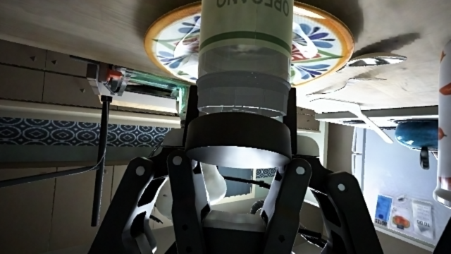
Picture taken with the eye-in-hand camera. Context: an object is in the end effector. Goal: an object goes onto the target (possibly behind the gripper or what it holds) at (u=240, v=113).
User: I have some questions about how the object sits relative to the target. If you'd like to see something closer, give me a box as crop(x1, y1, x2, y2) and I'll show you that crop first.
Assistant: crop(150, 40, 330, 220)
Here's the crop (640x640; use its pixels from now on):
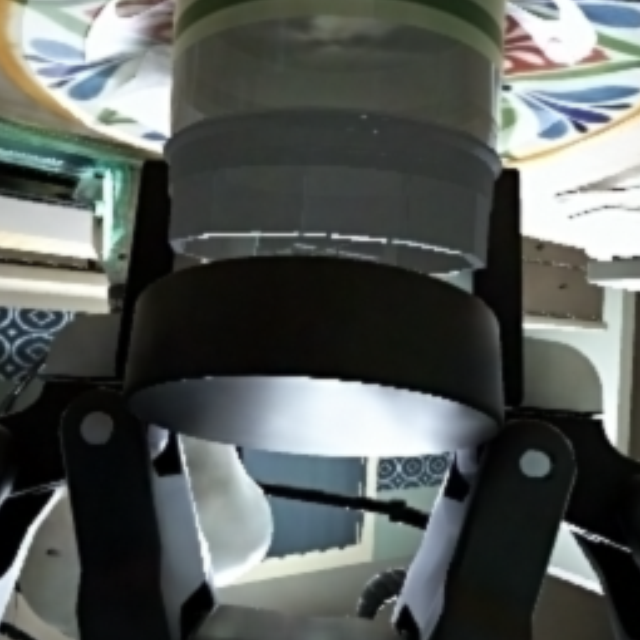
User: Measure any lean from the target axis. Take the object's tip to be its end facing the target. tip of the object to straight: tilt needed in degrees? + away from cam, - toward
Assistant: -20°
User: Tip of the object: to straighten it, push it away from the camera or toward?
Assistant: Toward
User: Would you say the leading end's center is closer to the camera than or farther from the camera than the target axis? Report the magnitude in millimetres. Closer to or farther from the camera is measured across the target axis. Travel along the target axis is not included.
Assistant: Unclear from this view: somewhere between 7.0 mm closer and 6.0 mm farther. I'd look again from closer, or from another side.
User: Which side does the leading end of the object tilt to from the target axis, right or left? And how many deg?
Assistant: 0°
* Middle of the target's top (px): (323, 259)
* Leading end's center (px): (313, 331)
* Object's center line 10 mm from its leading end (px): (308, 399)
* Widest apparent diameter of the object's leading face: 362 px
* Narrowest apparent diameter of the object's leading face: 127 px
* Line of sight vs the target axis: 83°
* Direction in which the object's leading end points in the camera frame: [0.09, -0.92, 0.37]
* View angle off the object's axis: 70°
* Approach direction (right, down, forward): [0.07, -1.00, 0.04]
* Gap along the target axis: 10.5 mm
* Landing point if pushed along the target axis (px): (317, 259)
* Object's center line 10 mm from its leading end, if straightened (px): (308, 401)
